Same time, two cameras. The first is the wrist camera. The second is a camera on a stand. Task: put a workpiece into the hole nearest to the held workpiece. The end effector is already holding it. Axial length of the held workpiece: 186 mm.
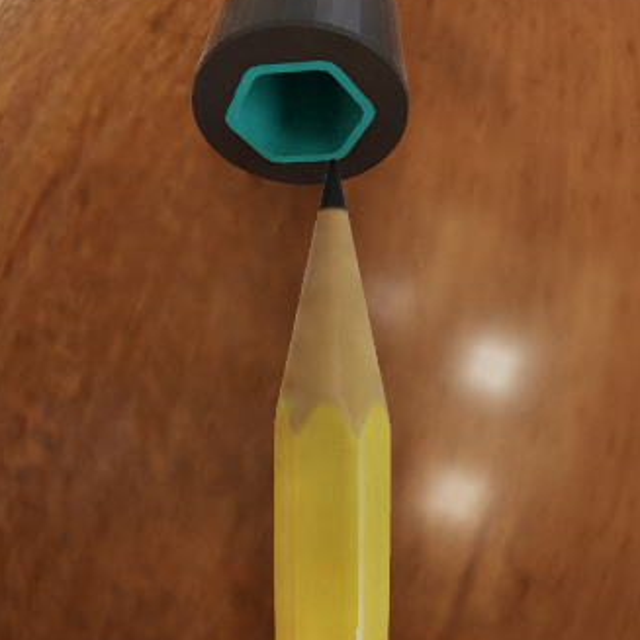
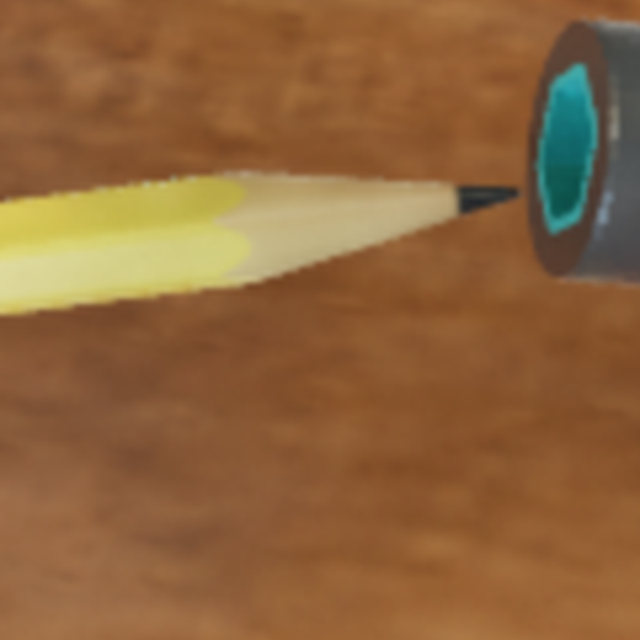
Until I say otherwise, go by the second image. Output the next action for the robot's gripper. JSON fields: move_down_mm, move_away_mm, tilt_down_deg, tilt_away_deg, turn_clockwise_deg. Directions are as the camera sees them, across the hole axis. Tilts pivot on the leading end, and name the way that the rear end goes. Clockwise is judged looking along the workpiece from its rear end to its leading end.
{"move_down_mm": -3.1, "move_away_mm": 0.4, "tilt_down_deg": -13, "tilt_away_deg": -16, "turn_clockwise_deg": 0}
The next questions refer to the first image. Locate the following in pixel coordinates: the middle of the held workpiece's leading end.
[332, 157]
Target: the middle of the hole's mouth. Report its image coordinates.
[298, 116]
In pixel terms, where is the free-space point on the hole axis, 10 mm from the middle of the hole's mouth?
[288, 222]
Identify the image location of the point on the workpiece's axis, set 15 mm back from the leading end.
[331, 358]
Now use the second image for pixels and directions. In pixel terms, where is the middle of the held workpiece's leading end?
[522, 192]
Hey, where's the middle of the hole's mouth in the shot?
[566, 148]
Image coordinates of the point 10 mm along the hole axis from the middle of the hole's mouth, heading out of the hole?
[420, 134]
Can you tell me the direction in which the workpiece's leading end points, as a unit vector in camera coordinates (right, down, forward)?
[0.99, -0.13, -0.04]
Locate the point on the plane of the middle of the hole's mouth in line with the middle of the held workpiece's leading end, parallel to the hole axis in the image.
[563, 196]
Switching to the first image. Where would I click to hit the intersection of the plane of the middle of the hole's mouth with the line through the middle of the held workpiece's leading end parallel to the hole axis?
[333, 131]
